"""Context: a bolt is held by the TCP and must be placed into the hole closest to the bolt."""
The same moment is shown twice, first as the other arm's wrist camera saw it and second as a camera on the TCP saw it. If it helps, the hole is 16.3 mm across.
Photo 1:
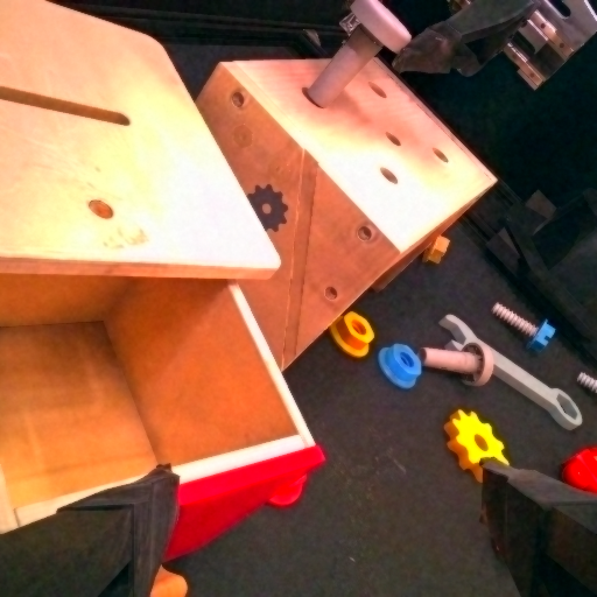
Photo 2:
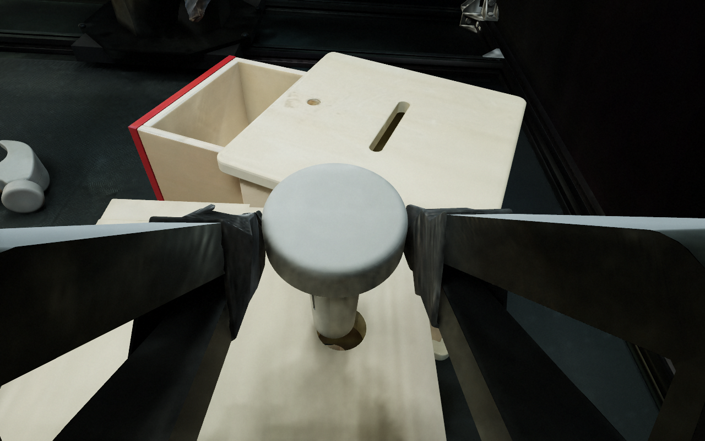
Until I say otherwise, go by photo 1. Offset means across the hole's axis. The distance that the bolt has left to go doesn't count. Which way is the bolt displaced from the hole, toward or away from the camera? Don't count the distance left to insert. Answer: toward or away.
toward
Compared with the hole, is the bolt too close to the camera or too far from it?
Too close
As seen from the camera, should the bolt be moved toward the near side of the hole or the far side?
far
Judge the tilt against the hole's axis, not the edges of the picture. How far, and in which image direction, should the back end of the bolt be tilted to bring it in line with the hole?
3° to the left
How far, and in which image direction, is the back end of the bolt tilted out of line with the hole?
3° to the right
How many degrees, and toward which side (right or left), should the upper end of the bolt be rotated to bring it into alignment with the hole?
3° to the left
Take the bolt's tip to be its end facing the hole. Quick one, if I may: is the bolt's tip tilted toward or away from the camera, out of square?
Toward
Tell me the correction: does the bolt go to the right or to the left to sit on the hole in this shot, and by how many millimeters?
To the left, 2 millimeters
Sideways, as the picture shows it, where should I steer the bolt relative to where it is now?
Further left
